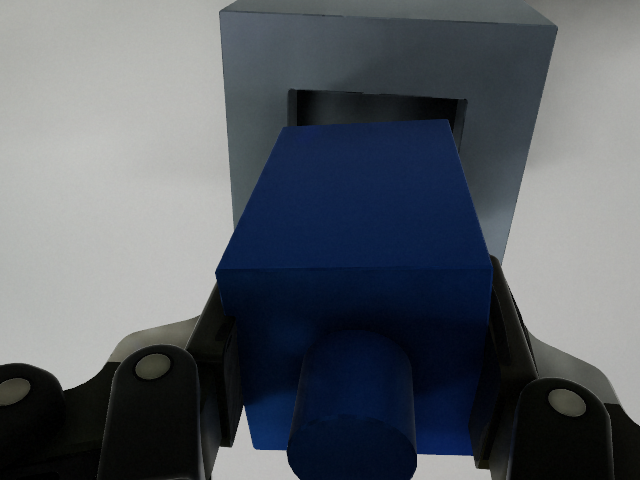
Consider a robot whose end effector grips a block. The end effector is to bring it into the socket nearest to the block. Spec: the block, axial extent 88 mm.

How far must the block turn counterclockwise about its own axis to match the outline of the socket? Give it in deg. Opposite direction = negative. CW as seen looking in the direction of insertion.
-6

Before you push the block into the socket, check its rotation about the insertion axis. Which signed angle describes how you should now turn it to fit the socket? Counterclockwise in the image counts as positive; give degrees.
-6°

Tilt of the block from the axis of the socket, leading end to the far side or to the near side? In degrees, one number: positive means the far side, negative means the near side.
0

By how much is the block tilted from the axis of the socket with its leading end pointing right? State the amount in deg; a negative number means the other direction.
-1

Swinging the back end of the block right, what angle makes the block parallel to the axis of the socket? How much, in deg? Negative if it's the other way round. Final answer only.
-1

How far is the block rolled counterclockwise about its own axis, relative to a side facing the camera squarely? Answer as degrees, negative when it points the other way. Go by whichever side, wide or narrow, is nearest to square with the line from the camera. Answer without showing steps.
5

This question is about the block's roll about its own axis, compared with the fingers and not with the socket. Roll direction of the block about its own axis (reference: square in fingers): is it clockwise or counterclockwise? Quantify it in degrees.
6 deg counterclockwise

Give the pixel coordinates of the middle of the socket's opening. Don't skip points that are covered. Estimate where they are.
[369, 175]

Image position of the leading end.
[366, 197]

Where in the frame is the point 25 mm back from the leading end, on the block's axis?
[364, 242]

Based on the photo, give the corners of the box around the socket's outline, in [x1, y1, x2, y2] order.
[287, 88, 467, 252]

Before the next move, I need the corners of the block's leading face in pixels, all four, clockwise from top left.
[281, 126], [448, 118], [443, 260], [298, 263]

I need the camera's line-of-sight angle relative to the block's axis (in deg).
27

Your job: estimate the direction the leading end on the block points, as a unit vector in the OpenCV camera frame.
[0.10, -0.51, 0.85]

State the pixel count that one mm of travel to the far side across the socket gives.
3.0

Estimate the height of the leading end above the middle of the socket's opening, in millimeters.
14.4

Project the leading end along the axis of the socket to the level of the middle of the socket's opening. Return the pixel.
[368, 176]
